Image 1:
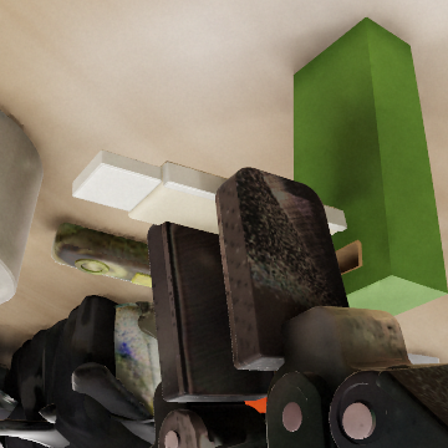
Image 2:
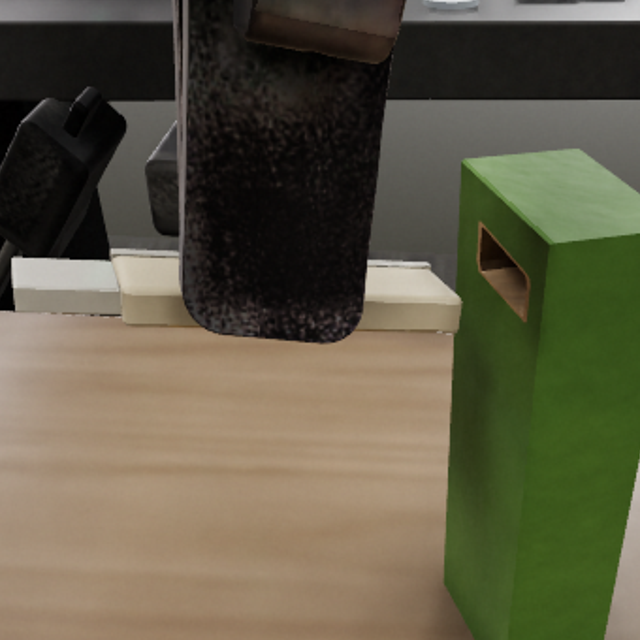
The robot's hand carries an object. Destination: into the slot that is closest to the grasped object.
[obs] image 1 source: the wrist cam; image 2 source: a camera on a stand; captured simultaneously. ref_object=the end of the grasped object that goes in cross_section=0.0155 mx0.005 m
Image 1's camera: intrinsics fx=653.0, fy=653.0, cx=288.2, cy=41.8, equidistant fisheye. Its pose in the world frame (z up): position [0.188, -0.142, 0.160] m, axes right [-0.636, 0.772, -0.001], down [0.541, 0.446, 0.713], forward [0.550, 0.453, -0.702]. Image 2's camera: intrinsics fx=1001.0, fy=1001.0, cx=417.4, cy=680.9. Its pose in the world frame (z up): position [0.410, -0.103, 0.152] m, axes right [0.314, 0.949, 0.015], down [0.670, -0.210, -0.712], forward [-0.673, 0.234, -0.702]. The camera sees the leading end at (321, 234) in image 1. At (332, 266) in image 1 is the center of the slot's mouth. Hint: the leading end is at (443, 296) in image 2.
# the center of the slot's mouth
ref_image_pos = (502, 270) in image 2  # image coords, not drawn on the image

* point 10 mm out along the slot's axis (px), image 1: (298, 254)
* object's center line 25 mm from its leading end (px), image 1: (228, 212)
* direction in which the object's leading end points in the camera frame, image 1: [0.76, 0.34, 0.56]
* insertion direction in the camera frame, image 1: [0.77, 0.45, 0.45]
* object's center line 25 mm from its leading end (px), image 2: (265, 291)
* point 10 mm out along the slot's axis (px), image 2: (431, 279)
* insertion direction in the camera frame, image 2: [0.95, -0.21, 0.23]
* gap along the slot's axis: 6.8 mm
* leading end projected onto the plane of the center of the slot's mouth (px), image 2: (489, 291)
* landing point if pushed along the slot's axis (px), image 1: (344, 242)
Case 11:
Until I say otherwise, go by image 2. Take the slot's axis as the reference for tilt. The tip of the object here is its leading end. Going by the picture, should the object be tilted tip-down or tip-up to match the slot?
tip-up
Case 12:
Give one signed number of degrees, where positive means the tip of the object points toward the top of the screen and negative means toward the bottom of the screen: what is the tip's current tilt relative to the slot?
-8
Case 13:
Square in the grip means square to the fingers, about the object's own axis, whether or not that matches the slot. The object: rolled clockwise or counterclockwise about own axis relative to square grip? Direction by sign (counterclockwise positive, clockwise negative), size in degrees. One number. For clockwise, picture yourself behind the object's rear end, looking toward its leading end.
1
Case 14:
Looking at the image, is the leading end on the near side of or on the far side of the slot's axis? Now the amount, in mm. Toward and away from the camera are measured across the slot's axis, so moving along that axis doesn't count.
5.5 mm to the far side
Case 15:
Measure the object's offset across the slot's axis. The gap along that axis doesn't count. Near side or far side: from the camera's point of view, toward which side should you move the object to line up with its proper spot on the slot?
Near side
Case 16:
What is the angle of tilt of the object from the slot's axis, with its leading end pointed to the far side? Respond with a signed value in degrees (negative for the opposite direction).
3
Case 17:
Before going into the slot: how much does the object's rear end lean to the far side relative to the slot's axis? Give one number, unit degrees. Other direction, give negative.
-3
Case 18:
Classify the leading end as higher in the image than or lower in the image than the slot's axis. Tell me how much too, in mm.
2.4 mm lower
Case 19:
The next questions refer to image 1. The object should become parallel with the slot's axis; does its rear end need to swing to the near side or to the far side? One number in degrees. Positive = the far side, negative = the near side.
5
